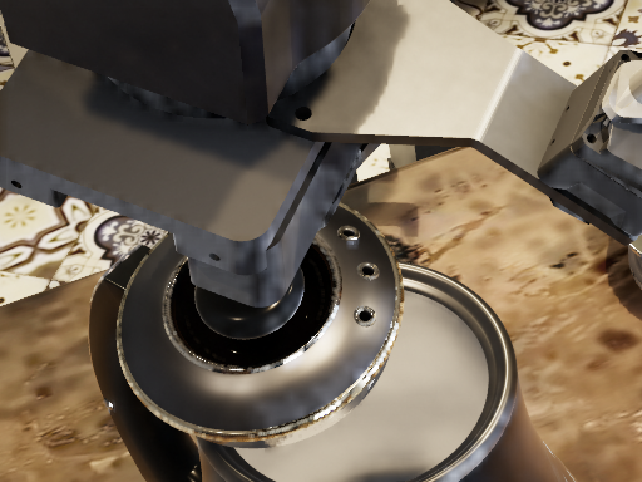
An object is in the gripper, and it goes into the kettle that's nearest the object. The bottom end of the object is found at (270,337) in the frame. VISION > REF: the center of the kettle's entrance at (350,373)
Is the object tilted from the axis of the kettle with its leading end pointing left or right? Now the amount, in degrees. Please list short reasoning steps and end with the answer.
Leading end at (270,337)
10 mm back along its center line: (261,317)
If it were straight, that would be at (264,313)
The difference has a component of 3.4 px left
At about 3.69 px/mm, that's 3.4 / 3.69 = 0.9 mm
Its top leans asin(0.9 / 10) = 5° that way, so its leading end points right
So: right, 5°
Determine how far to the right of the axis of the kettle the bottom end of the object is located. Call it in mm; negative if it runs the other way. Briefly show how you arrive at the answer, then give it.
Leading end at (270,337), kettle at (350,373)
Gap along the axis ≈ 12.2 mm
Pushed straight in, it lands at (277,366)
Its miss has a component of 69.8 px left
Scale that way ≈ 3.58 px/mm
Offset = 69.8 / 3.58 = 19.5 mm
So: -19.5
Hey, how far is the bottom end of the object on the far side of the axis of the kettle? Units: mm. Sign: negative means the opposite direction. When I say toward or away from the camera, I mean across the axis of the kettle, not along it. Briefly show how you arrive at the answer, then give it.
Leading end at (270,337), kettle at (350,373)
Gap along the axis ≈ 12.2 mm
Pushed straight in, it lands at (277,366)
Its miss has a component of 23.6 px to the far side
Scale that way ≈ 2.69 px/mm
Offset = 23.6 / 2.69 = 8.8 mm
So: 8.8
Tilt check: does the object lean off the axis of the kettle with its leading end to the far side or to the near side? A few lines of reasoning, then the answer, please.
If it were straight, the object would be seen about 43° from end-on
It's seen about 35° from end-on
Its top leans 43 - 35 = 8° to the near side, so its leading end points to the far side
So: far side
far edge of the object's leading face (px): (248,240)
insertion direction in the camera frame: [0.14, 0.71, 0.69]
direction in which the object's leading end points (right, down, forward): [0.21, 0.58, 0.79]
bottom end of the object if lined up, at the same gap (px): (344,344)
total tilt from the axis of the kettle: 10°
